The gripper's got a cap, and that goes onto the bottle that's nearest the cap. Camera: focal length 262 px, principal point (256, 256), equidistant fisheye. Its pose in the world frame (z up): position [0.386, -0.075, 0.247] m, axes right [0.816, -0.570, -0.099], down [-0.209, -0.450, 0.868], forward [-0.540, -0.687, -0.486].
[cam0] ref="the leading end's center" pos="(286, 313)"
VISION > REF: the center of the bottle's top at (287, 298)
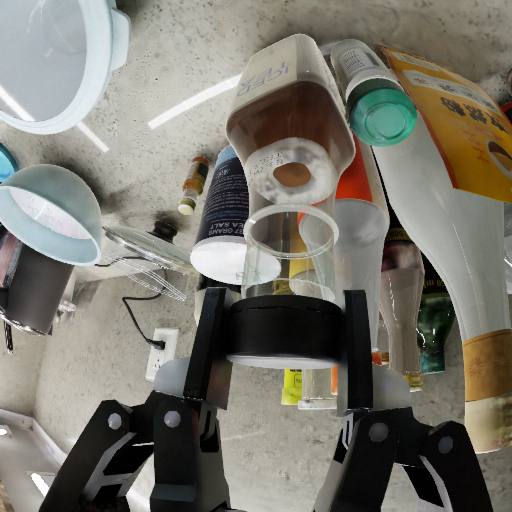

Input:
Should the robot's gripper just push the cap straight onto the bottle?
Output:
Yes. It's lined up and straight, so push it straight on.

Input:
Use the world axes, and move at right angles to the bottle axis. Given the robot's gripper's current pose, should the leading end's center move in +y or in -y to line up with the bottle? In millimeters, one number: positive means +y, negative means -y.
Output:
0.0

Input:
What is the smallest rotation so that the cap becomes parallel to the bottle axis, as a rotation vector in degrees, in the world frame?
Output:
[0, -1, 0]

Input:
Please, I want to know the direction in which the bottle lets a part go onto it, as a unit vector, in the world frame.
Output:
[0.00, 0.00, -1.00]

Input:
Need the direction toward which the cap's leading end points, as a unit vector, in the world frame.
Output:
[-0.01, 0.01, -1.00]

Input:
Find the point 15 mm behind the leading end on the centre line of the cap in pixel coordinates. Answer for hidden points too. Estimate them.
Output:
(283, 355)

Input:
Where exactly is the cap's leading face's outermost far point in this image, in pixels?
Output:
(285, 327)

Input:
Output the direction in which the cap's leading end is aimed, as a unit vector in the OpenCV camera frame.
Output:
[0.09, -0.87, 0.49]

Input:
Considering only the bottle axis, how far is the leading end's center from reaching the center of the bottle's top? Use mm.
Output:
5.8 mm

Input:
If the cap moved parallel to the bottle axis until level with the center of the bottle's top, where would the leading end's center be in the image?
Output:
(287, 298)

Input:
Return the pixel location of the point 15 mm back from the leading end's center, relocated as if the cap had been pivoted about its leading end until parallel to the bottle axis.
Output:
(283, 355)
